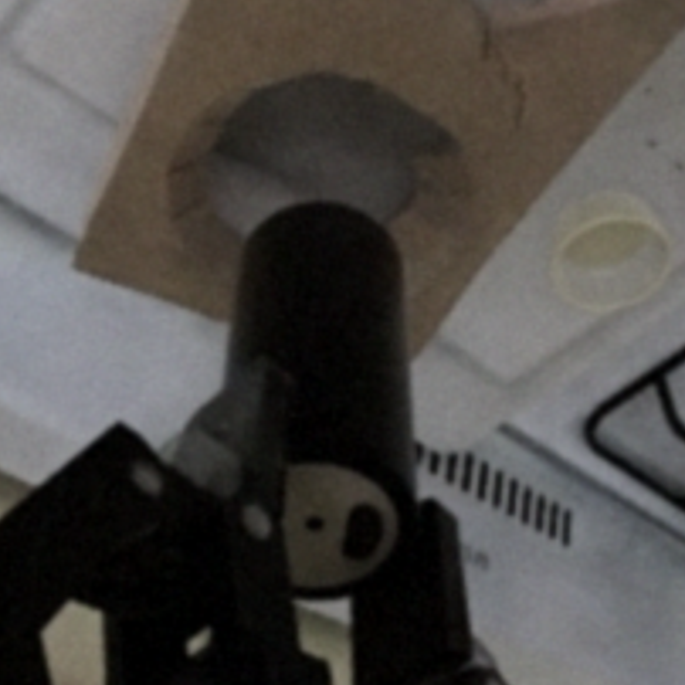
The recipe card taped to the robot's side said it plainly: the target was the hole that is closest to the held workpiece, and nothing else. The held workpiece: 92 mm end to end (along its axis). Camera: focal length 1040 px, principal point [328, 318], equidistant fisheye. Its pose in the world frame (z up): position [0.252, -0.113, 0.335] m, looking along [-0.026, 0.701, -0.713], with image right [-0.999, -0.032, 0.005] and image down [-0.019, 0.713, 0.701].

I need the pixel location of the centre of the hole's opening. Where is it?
[321, 203]

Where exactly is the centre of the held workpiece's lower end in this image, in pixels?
[320, 273]

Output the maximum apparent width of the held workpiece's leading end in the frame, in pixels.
165 px

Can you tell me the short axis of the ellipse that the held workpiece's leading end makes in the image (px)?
145 px

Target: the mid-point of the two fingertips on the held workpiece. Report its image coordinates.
[323, 465]

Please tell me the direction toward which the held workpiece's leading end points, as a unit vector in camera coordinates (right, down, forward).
[0.01, -0.52, 0.86]

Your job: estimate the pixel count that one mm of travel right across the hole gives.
3.8

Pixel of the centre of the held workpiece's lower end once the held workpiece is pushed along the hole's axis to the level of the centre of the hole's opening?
[320, 206]

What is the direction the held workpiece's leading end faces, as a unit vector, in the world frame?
[-0.02, 0.23, -0.97]

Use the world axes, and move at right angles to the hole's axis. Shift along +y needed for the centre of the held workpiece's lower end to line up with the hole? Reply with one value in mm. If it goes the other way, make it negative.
-1.1

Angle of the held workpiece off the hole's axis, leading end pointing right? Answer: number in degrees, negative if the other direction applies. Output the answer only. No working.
1

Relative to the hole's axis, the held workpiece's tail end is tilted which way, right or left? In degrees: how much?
Left, 1 degree

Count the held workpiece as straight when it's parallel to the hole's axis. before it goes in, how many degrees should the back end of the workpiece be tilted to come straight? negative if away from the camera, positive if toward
-13°

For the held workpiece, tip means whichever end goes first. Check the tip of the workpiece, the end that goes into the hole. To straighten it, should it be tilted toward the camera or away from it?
Toward the camera

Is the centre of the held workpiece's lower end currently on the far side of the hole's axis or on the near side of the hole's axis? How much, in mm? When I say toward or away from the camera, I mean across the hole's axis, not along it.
Far side, 1.1 mm

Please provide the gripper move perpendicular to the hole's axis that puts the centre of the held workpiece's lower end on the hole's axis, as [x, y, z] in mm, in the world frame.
[-0.1, -1.1, 0.0]
